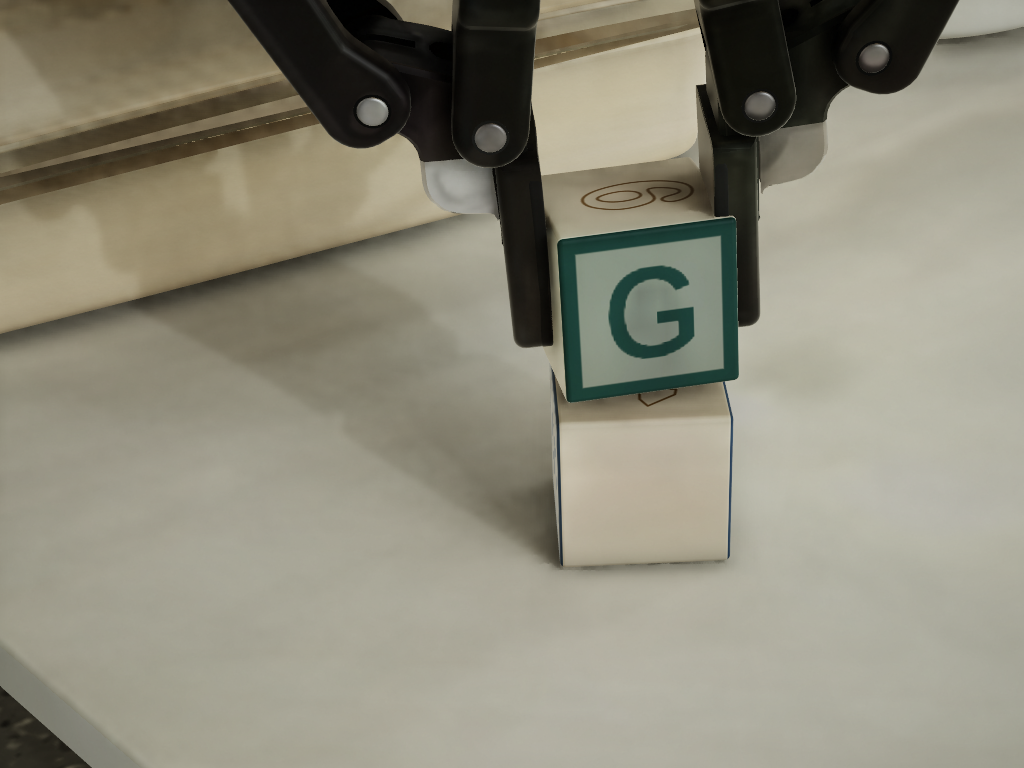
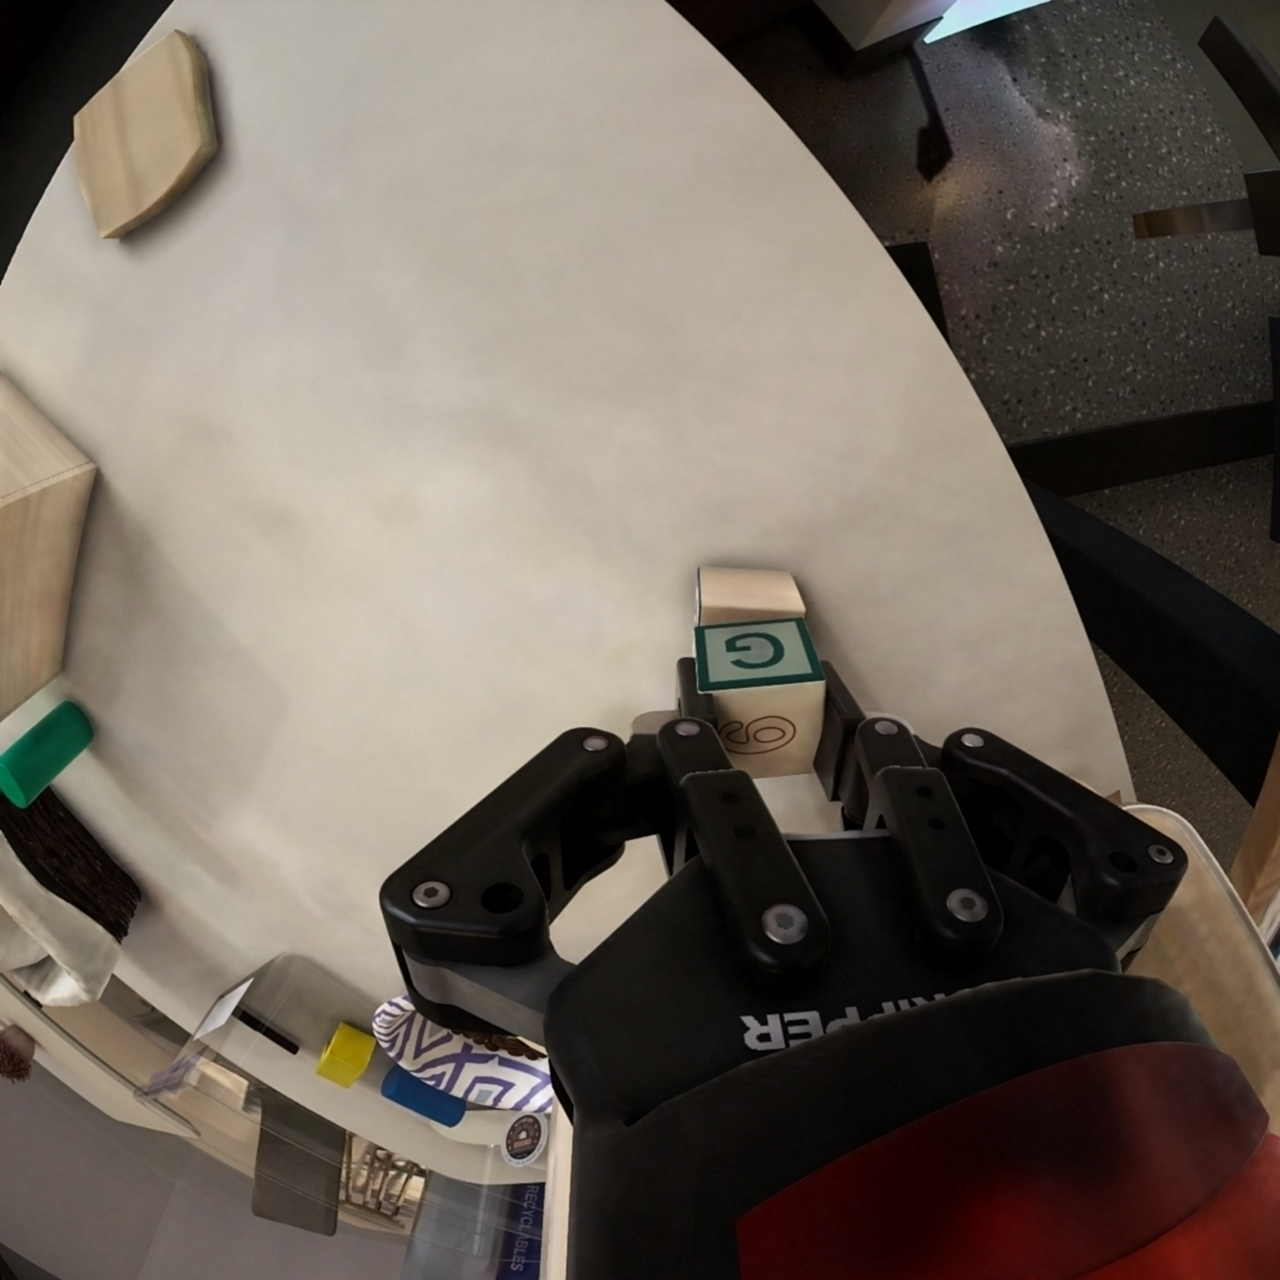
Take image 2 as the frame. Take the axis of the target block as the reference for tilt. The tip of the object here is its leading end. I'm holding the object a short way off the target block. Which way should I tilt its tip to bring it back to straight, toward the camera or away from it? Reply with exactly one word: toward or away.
away
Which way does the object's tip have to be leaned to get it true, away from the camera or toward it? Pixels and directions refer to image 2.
Away
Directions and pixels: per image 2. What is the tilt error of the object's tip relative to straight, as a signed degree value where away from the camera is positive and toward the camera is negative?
-4°
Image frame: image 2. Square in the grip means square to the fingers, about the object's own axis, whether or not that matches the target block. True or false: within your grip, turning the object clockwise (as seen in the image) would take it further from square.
False
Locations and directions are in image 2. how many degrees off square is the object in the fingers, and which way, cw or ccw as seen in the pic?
9° ccw
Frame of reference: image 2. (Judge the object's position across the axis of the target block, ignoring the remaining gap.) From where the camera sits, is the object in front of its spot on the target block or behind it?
behind
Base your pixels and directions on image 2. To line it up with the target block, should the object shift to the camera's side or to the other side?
the camera's side
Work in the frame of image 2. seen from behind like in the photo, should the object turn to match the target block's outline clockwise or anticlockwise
clockwise
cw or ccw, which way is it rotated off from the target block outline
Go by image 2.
ccw
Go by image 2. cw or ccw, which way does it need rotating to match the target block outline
cw
